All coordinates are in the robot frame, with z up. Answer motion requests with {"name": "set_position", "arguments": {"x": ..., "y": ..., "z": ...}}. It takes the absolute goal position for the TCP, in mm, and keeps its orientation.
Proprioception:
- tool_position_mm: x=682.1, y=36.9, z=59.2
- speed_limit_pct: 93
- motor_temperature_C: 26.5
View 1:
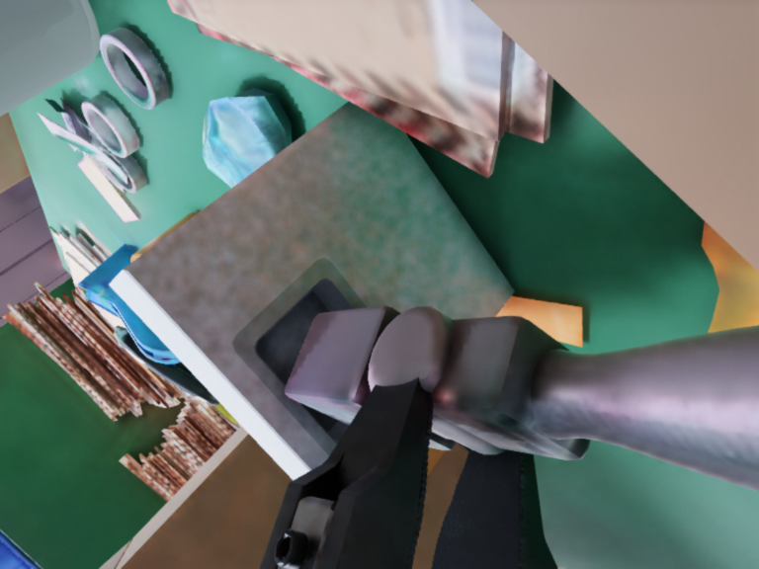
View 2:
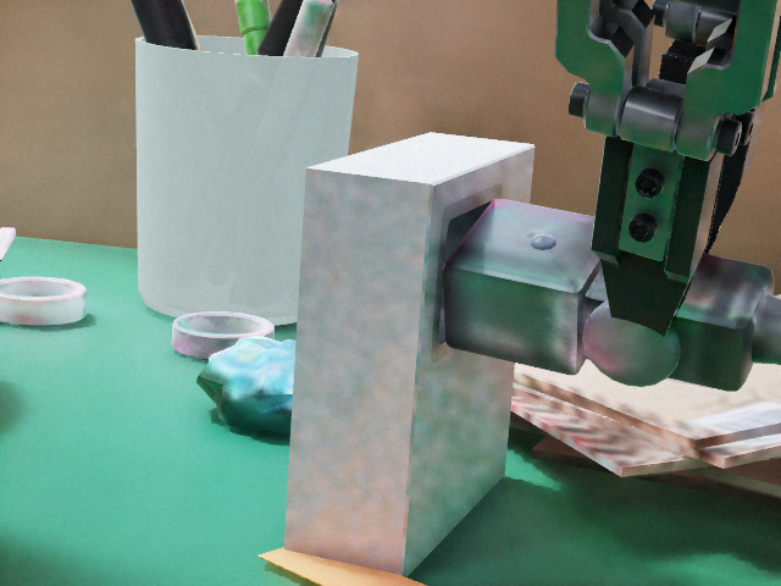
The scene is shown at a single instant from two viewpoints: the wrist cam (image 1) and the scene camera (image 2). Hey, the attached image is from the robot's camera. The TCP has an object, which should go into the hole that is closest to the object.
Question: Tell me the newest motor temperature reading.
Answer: 26.5 C
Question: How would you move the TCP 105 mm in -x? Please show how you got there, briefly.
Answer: Now at x=682.1, y=36.9, z=59.2
Move by x=-105.0, y=0.0, z=0.0
x: 682.1 - 105.0 = 577.1
y: 36.9 + 0.0 = 36.9
z: 59.2 + 0.0 = 59.2
Answer: {"name": "set_position", "arguments": {"x": 577.1, "y": 36.9, "z": 59.2}}
